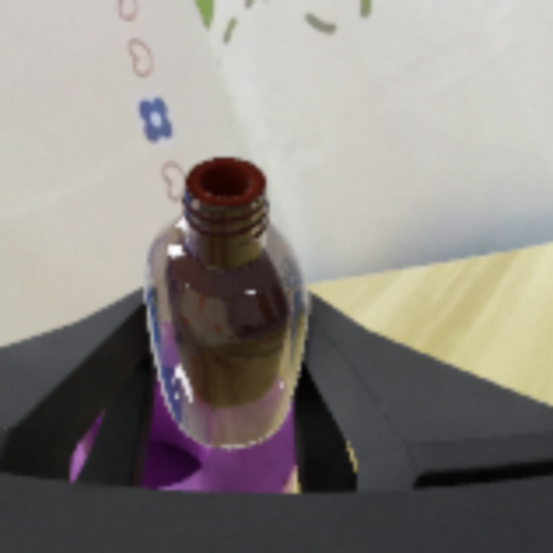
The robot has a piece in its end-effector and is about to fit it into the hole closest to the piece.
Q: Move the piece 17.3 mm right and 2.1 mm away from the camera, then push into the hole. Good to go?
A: No. That move goes the wrong way. Swing the piece's tail end 8 deg away from the camera, pivoting on its leading end. Move the piece 17.3 mm left and 2.1 mm away from the camera. Then slide it straight in.
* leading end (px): [224, 384]
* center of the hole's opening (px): [144, 421]
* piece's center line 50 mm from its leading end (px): [225, 192]
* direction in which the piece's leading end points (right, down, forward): [-0.01, 0.79, 0.61]
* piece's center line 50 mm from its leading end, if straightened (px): [225, 167]
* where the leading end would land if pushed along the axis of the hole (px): [223, 425]
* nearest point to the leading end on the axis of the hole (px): [138, 381]
